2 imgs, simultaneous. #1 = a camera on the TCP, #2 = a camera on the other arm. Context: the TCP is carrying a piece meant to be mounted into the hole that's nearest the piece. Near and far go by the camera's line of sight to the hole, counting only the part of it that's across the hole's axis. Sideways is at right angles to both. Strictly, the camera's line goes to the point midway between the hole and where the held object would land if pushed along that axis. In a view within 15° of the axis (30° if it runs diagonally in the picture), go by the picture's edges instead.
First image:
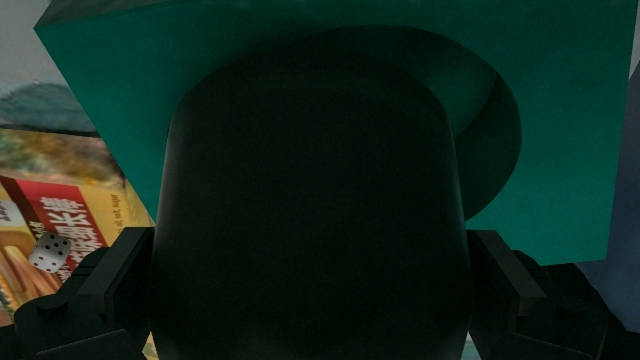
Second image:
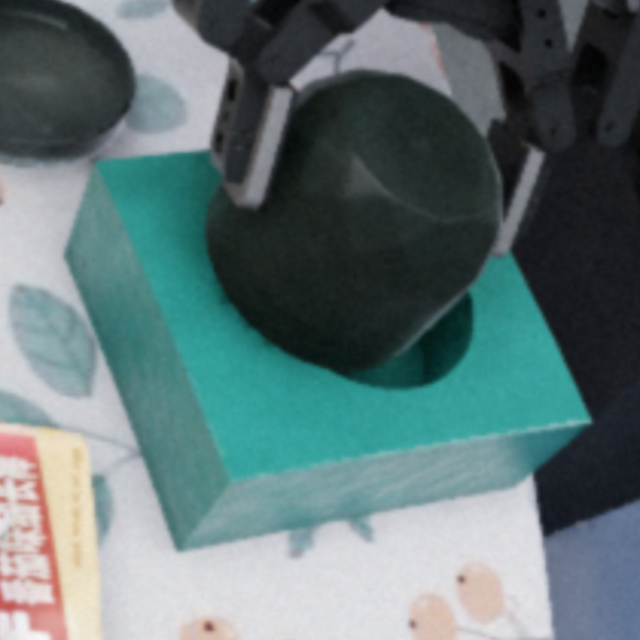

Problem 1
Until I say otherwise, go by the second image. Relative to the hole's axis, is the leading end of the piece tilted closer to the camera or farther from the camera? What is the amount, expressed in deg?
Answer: farther, 3°

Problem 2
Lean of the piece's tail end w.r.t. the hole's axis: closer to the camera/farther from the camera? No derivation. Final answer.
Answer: closer

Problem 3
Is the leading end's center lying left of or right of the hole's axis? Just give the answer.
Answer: left
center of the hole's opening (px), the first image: (370, 154)
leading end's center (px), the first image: (310, 160)
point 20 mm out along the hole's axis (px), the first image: (371, 206)
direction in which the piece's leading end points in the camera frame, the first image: [-0.01, -0.77, 0.64]
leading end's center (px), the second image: (319, 259)
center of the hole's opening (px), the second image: (361, 277)
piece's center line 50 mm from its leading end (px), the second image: (393, 177)
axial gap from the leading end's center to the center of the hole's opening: 4.9 mm
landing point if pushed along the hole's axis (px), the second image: (314, 267)
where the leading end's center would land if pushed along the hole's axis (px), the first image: (311, 148)
